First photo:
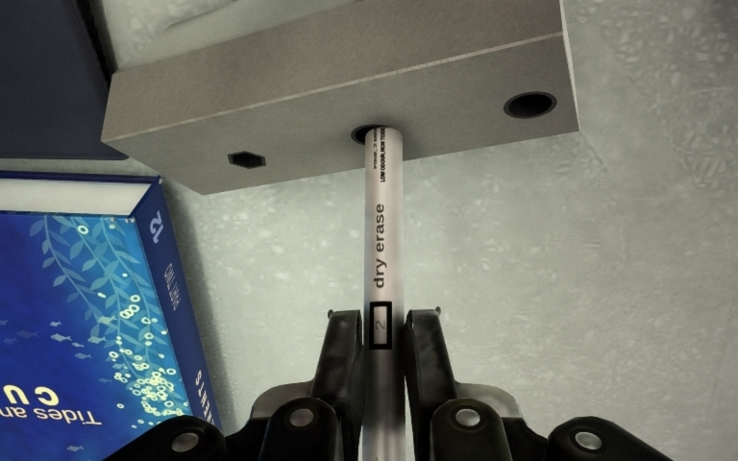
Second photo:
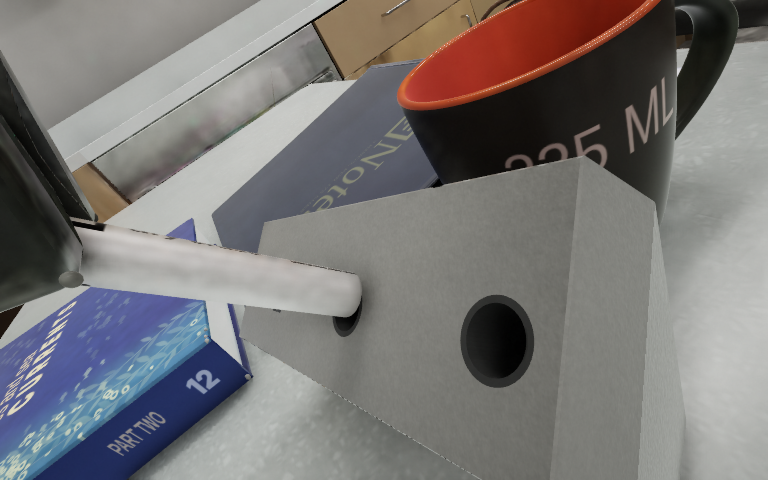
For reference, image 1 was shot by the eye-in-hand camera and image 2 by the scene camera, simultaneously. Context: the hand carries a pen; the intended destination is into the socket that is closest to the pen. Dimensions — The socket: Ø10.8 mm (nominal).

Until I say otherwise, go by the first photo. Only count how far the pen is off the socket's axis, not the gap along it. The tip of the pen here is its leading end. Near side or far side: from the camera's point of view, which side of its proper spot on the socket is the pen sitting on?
Near side

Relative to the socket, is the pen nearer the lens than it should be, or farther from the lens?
Nearer

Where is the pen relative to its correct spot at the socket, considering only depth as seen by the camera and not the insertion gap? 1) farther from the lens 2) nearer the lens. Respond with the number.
2

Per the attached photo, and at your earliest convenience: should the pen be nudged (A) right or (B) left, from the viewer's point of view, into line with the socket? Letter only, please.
B
